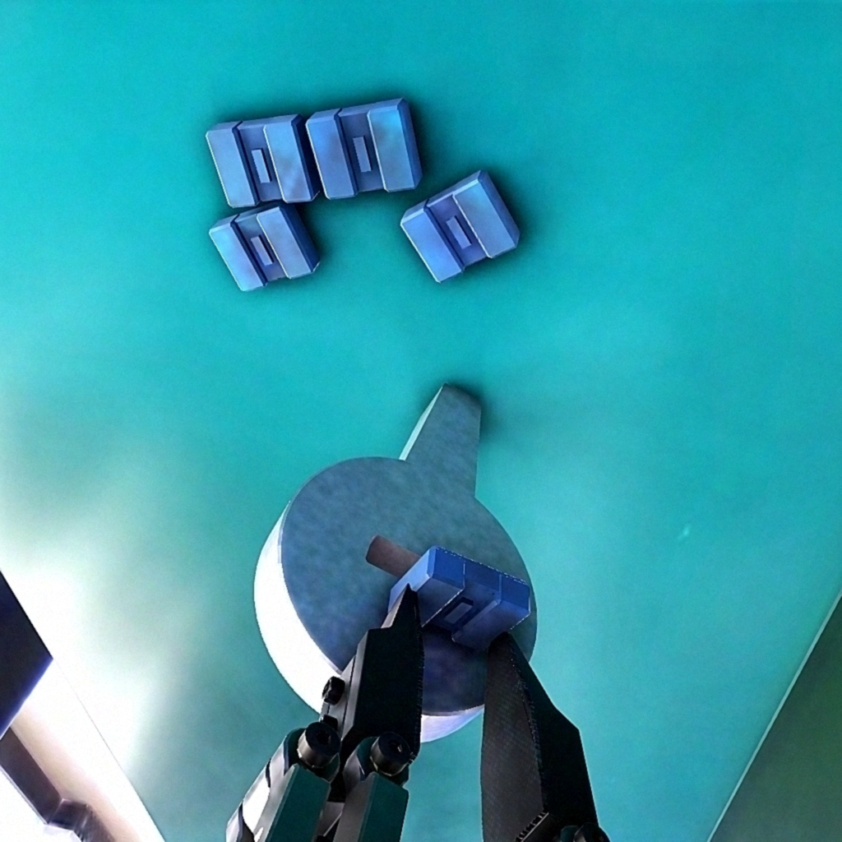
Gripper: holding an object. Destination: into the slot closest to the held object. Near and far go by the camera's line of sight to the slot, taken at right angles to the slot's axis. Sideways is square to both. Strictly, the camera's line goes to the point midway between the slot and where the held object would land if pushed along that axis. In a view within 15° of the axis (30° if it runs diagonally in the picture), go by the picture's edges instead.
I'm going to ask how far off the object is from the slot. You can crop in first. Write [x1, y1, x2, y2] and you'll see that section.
[270, 440, 600, 770]
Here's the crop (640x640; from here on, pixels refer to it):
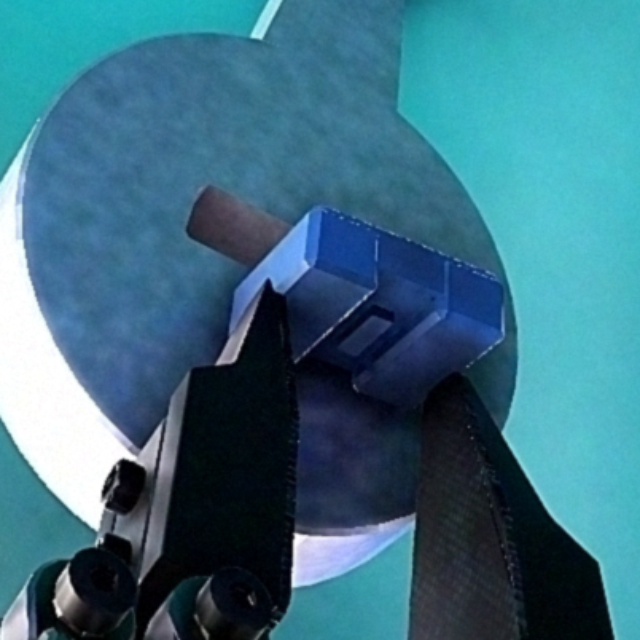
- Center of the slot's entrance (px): [284, 253]
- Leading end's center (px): [322, 349]
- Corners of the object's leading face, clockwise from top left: [232, 283], [414, 353], [412, 415], [223, 345]
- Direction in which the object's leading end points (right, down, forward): [-0.47, 0.61, 0.64]
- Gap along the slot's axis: 1.0 mm
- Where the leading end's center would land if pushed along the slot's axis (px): [319, 353]
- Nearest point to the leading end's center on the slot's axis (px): [287, 249]

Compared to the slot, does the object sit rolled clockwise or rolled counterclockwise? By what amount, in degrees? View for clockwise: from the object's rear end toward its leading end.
Counterclockwise, 7 deg

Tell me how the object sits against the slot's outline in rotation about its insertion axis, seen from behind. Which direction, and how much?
Counterclockwise, 7 degrees

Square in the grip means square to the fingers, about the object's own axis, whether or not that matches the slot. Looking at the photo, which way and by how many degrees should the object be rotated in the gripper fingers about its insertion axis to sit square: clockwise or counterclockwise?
clockwise, 7°

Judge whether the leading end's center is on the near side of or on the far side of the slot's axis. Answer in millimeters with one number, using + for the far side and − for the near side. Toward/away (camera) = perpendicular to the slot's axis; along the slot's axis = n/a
-8.4

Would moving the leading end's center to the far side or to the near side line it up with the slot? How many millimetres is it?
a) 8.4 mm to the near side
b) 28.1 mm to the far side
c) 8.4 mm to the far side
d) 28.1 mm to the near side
c

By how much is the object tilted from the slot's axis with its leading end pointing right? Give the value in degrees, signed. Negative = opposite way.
-1
